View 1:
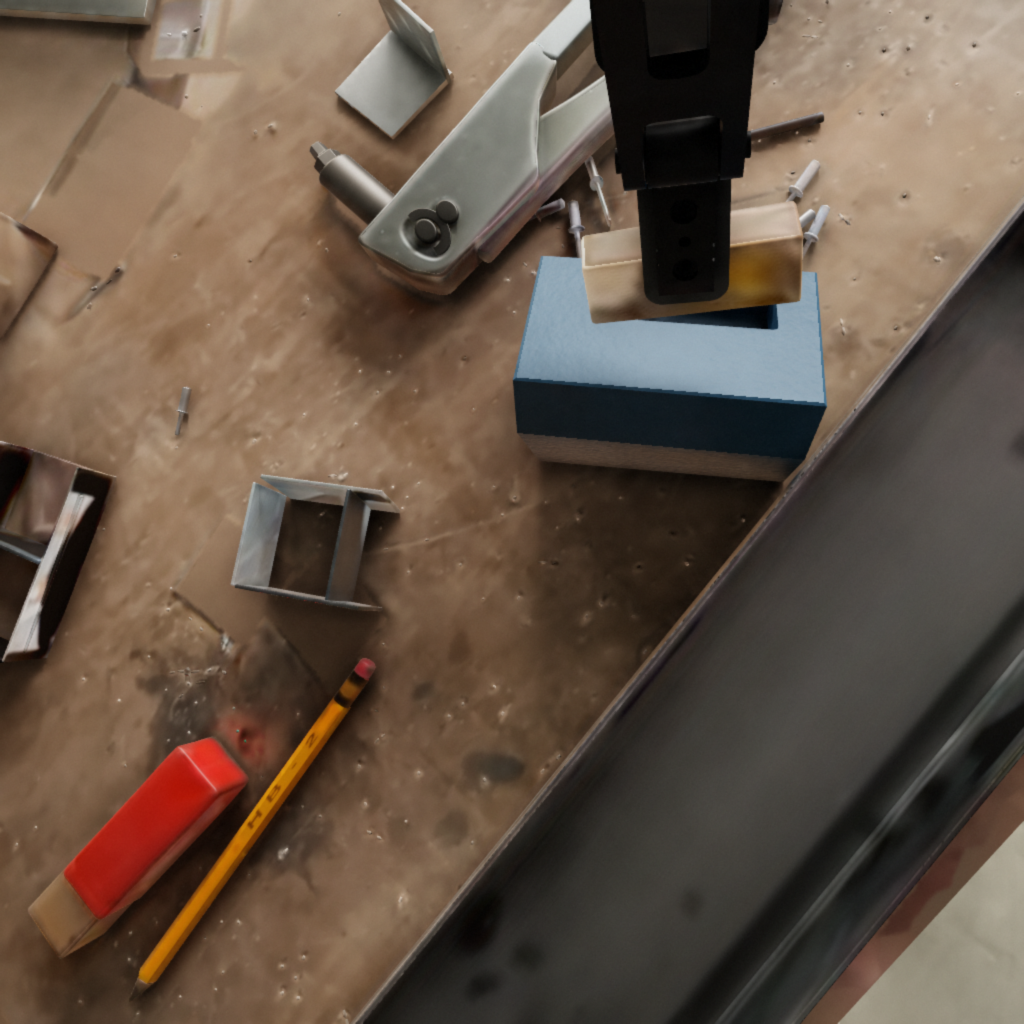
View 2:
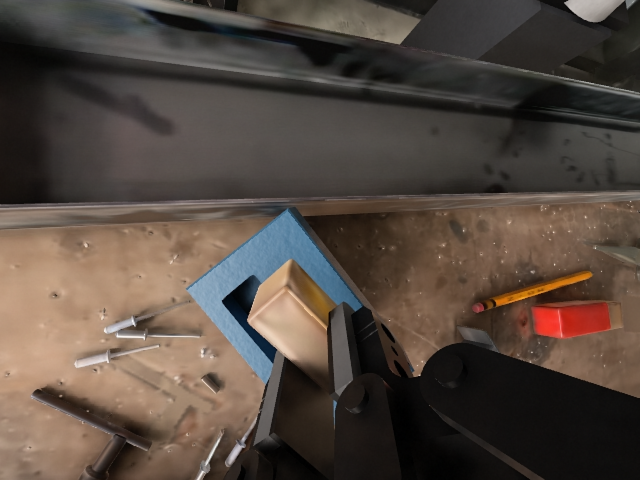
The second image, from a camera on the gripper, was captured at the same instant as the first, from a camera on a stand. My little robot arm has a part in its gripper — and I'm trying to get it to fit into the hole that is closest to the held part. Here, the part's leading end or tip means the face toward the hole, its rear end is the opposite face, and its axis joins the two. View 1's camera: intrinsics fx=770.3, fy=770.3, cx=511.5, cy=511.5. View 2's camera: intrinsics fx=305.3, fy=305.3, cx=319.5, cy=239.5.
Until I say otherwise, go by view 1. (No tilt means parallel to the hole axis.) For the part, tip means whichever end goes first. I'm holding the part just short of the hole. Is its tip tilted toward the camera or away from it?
Toward the camera.
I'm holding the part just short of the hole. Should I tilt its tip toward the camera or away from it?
Away from the camera.
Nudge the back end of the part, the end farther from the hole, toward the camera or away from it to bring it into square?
Toward the camera
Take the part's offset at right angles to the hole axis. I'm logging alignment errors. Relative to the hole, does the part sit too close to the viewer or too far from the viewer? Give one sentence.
It sits too close to the viewer.
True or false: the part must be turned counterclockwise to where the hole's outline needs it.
False
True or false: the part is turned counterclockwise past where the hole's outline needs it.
True
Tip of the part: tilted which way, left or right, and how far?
12° to the right
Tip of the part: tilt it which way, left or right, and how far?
12° to the left
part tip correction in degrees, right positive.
-12
